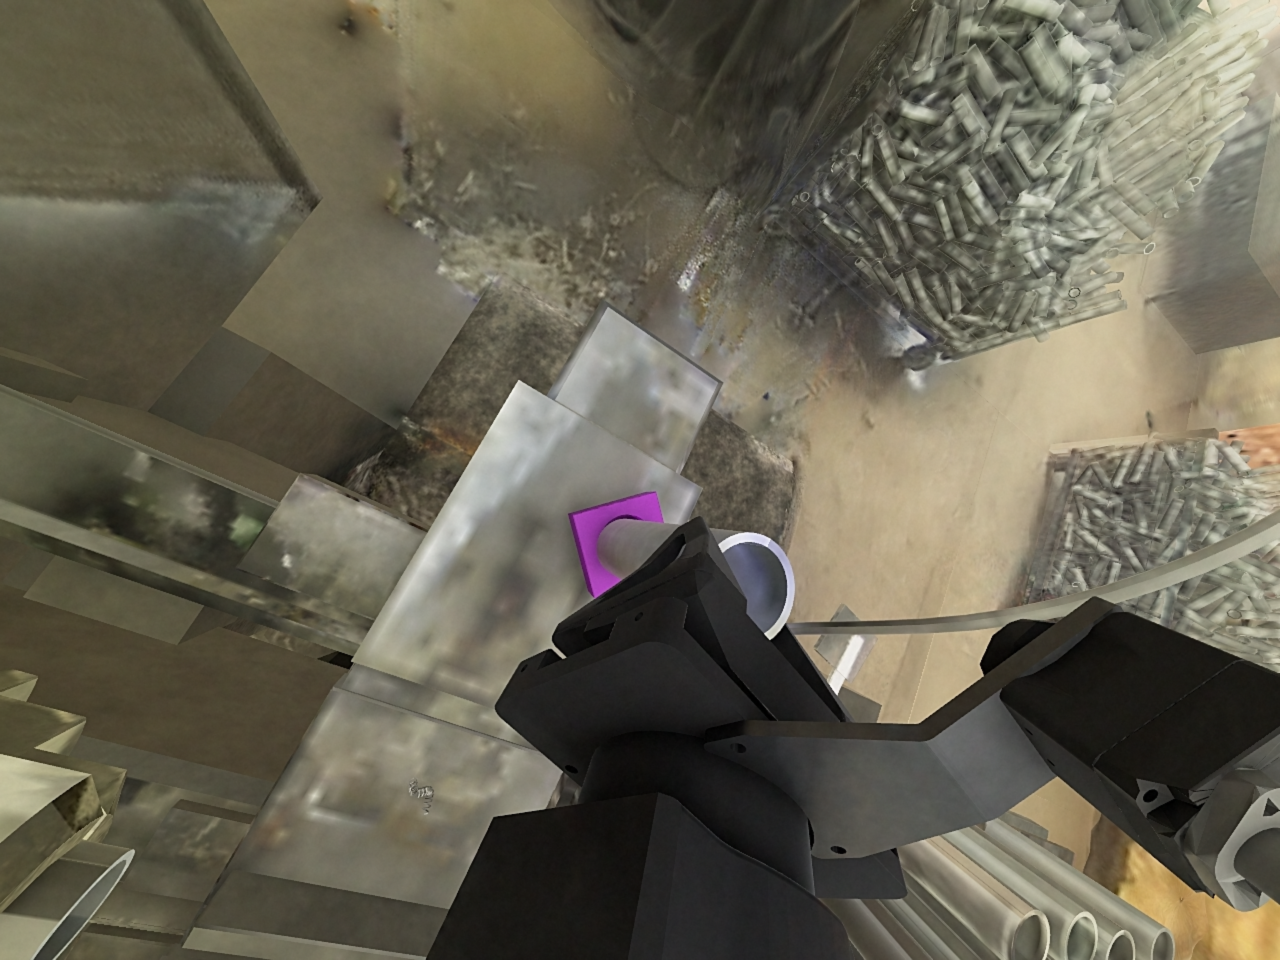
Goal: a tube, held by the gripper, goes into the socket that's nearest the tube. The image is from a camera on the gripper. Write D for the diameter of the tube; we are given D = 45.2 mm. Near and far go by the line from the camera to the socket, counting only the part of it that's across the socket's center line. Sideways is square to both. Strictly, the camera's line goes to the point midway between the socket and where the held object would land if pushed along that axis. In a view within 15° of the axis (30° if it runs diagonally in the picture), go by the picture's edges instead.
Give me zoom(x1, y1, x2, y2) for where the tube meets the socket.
zoom(580, 470, 690, 580)
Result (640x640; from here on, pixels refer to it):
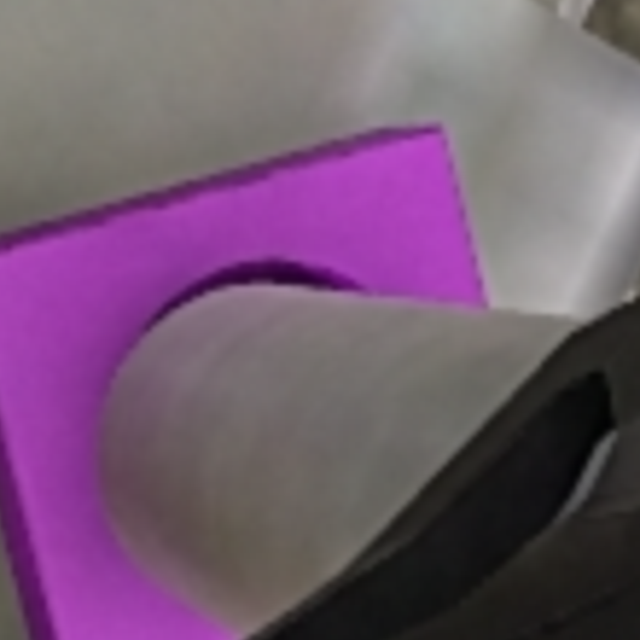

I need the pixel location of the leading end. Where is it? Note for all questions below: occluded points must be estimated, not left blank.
(258, 449)

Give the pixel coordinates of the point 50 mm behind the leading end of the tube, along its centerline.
(385, 493)

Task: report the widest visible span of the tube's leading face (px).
336 px

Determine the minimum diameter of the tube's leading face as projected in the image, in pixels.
312 px

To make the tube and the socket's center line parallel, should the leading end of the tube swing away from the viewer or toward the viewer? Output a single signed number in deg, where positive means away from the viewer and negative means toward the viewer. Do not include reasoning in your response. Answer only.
0

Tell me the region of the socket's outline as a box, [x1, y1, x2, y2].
[111, 259, 428, 593]

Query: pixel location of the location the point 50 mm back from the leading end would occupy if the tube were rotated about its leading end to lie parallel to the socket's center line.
(381, 501)

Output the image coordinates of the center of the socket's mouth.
(273, 425)

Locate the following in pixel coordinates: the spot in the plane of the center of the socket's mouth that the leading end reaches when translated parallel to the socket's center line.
(251, 446)

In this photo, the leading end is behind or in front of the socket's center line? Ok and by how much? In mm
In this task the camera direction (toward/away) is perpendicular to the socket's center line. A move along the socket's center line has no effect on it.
in front, 1.9 mm

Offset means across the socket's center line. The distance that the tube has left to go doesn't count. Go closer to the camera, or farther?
Farther.

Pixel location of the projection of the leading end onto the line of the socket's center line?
(280, 428)

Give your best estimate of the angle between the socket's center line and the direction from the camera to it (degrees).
18°
